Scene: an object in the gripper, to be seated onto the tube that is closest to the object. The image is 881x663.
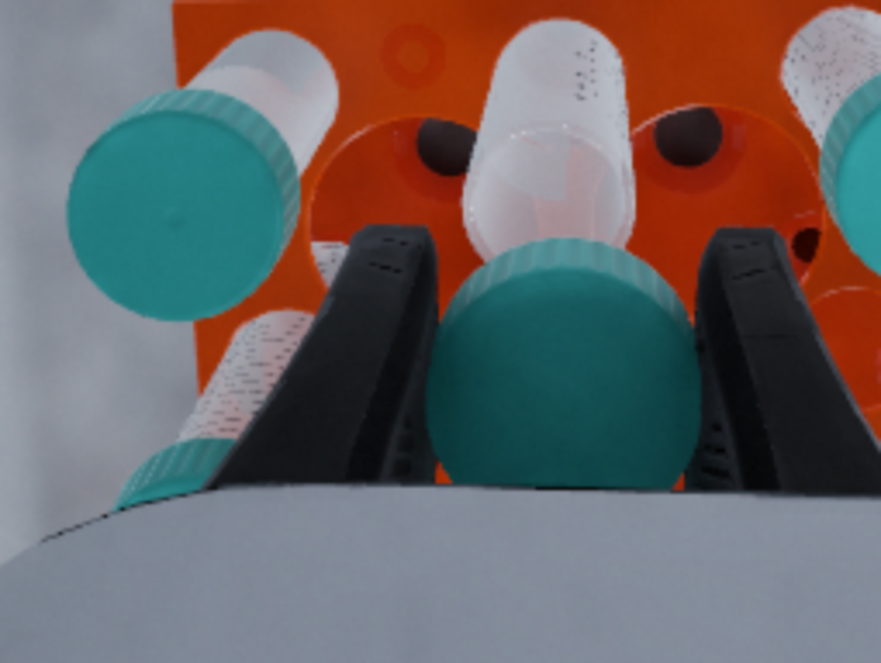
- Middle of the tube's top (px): [548, 205]
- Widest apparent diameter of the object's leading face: 270 px
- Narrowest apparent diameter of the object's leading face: 261 px
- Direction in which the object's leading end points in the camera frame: [0.00, -0.10, 1.00]

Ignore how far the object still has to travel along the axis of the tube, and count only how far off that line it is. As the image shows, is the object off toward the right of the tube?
Yes

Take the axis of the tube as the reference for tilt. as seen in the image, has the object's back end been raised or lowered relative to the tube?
it's been raised.

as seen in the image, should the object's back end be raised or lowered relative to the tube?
it should be lowered.

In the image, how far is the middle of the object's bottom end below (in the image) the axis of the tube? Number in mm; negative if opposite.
4.9
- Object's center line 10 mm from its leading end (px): [564, 404]
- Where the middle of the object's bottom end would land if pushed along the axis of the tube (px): [569, 254]
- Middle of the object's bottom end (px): [565, 368]
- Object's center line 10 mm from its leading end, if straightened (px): [564, 412]

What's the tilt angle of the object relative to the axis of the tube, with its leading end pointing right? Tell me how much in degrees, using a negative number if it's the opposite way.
0
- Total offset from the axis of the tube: 5.3 mm
